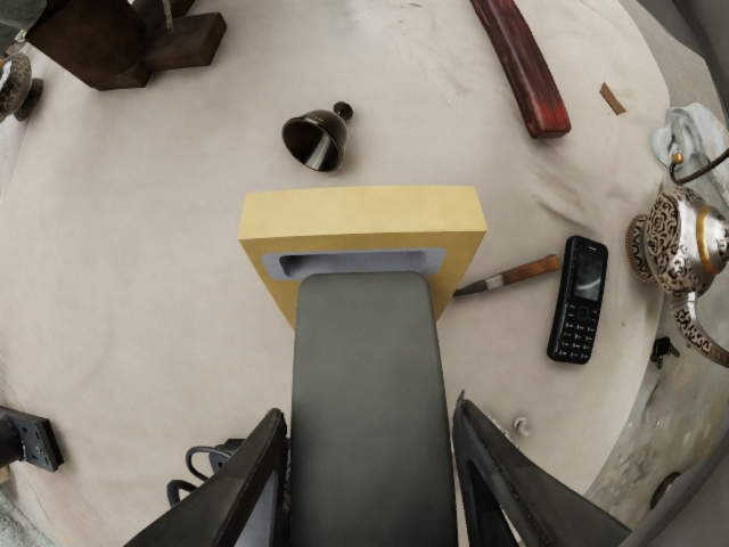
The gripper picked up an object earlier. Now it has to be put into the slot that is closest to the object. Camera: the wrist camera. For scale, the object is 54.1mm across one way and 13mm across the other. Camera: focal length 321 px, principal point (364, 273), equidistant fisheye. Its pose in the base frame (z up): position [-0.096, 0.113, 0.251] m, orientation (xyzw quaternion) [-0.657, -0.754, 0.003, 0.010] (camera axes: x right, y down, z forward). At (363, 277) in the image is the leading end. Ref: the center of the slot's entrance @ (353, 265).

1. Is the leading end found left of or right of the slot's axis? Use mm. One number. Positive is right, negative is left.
4.0
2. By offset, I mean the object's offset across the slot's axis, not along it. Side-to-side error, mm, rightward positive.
4.0 mm
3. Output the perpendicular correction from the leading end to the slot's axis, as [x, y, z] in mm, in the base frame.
[-2.8, -4.4, 6.7]
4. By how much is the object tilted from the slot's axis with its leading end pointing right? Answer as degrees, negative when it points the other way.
0
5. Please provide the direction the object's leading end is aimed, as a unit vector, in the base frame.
[-0.83, -0.15, -0.54]
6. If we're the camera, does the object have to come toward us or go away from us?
toward us
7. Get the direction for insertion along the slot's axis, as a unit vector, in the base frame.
[-0.87, -0.15, -0.47]
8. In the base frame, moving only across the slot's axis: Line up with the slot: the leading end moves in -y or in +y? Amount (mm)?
4.4 mm -y
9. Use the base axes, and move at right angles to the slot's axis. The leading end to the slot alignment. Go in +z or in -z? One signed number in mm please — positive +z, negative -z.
6.7
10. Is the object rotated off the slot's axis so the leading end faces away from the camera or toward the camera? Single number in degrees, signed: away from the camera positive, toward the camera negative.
5
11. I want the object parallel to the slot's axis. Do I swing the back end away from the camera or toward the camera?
away
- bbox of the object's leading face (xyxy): [308, 268, 418, 286]
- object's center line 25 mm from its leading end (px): (365, 332)
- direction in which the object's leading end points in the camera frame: [-0.04, -0.83, 0.55]
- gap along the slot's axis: 1.9 mm
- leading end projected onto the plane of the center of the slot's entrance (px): (363, 273)
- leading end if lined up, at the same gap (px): (353, 269)
